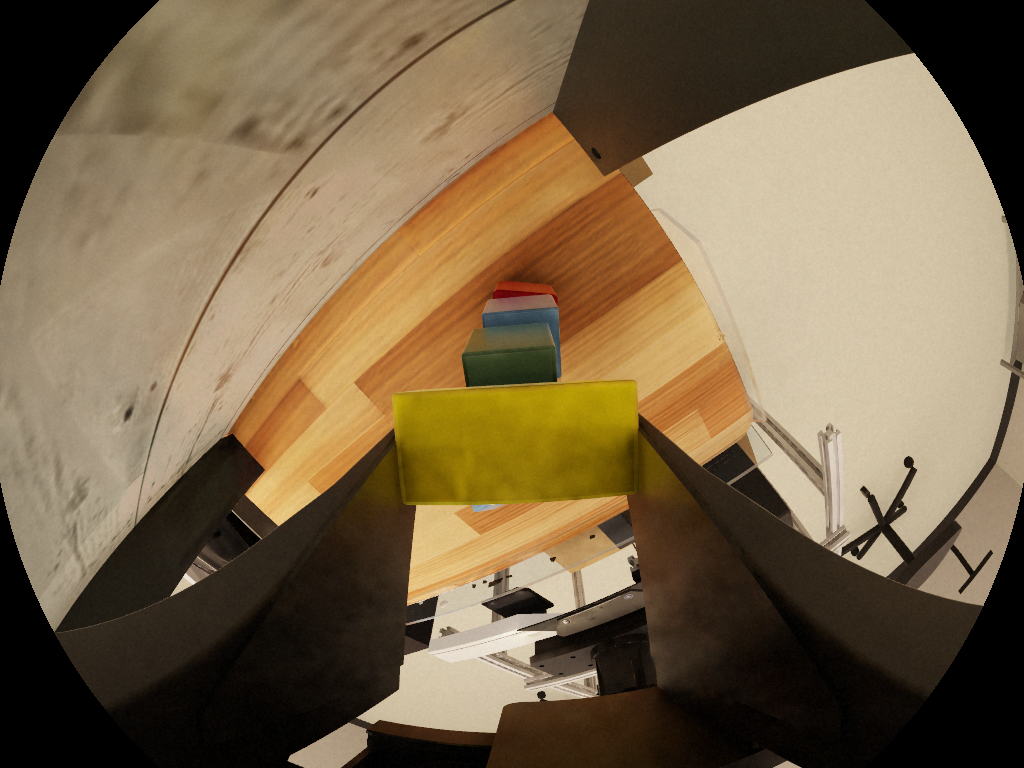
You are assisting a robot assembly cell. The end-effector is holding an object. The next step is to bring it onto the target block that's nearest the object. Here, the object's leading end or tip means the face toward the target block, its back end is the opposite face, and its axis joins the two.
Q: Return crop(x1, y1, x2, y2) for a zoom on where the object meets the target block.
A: crop(330, 270, 660, 600)
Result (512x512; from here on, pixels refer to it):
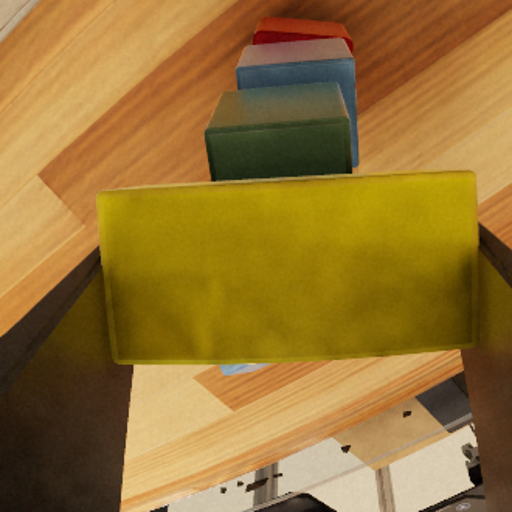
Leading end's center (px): (292, 248)
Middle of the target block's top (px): (282, 191)
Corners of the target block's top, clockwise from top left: (202, 131), (349, 118), (355, 245), (223, 255)
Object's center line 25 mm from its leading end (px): (289, 271)
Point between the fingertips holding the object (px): (286, 234)
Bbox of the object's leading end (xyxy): [142, 168, 439, 321]
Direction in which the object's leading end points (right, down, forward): [0.03, -0.02, 1.00]
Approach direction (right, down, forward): [0.02, -0.42, 0.91]
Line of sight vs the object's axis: 8.4 deg
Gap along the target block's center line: 6.9 mm
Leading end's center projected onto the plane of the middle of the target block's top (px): (292, 231)

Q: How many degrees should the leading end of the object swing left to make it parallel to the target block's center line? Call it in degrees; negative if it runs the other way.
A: 1.3

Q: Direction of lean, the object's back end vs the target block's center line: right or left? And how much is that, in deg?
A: Left, 1.3 deg

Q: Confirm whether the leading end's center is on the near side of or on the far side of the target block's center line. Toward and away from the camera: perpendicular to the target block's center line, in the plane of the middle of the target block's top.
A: Far side

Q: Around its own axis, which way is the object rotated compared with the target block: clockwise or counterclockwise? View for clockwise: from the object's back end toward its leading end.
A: Clockwise

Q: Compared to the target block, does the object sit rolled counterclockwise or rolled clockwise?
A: Clockwise

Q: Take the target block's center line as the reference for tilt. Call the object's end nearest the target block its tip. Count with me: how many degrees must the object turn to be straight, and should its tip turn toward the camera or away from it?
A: 23.6 degrees, toward the camera.

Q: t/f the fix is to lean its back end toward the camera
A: false
